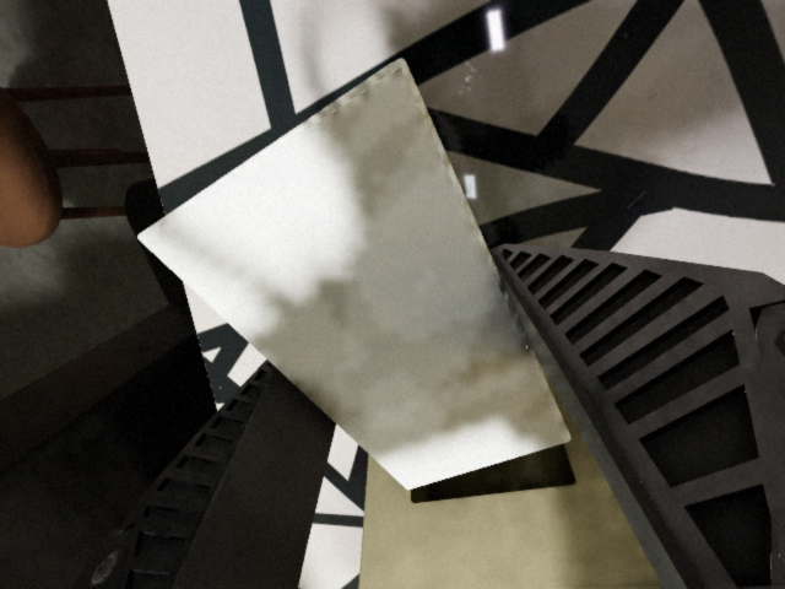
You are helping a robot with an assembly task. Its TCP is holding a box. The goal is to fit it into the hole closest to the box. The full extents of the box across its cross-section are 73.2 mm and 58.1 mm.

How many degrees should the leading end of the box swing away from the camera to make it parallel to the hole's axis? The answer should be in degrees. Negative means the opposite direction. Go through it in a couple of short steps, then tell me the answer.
If it were straight, the box would be seen about 34° from end-on
It's seen about 42° from end-on
Its rear end leans 42 - 34 = 8° farther from the camera, so its leading end points closer to the camera
Answer: 8
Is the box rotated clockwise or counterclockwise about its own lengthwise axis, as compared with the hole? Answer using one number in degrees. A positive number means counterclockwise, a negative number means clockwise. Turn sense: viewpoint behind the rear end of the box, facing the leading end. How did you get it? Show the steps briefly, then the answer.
Across its leading end, its midline runs from (402, 405) to (530, 357)
Matched to the hole, that would run from (402, 399) to (533, 364)
So it's rolled about 7° counterclockwise
Answer: 7
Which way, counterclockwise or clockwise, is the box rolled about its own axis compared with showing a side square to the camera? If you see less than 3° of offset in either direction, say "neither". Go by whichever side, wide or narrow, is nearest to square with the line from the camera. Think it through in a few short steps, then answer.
Across its leading end, its midline runs from (402, 405) to (530, 357)
Square to the camera, that would run from (405, 419) to (521, 345)
So it's rolled about 15° clockwise
Answer: Clockwise
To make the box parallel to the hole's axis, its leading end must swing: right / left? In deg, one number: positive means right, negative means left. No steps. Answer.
0
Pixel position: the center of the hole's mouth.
(472, 399)
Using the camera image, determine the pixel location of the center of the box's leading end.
(463, 382)
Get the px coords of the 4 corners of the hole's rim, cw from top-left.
(408, 348), (520, 316), (577, 484), (410, 503)
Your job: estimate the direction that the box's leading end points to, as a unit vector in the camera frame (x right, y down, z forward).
[0.49, 0.72, 0.50]
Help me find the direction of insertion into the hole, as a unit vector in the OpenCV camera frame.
[0.44, 0.66, 0.61]
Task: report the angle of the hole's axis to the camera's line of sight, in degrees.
31°
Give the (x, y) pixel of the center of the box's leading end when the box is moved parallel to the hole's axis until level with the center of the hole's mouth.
(473, 398)
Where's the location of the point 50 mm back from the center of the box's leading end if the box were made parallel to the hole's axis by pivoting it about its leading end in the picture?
(414, 307)
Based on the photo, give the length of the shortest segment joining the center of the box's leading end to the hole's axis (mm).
0.5 mm
